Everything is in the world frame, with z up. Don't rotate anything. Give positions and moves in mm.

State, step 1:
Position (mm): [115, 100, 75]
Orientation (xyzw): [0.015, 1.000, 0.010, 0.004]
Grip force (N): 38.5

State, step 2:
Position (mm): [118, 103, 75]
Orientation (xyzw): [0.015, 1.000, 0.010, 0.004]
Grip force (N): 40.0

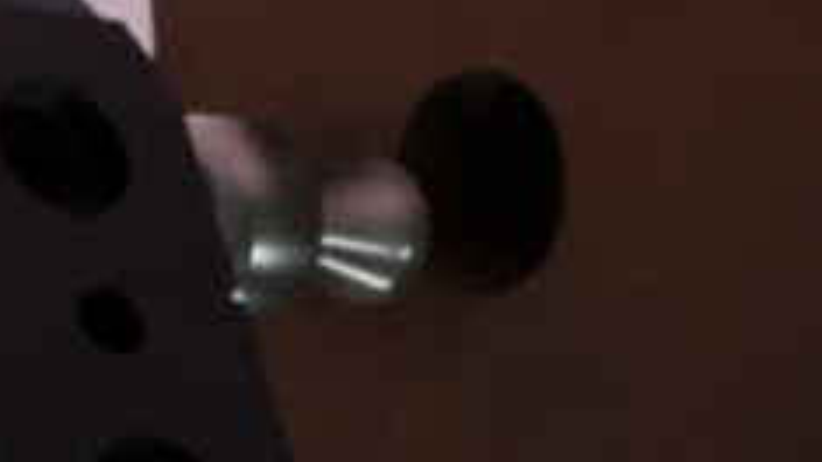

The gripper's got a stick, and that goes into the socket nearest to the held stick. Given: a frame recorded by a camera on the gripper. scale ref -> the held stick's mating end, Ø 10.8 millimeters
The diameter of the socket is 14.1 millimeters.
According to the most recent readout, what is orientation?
[0.015, 1.000, 0.010, 0.004]
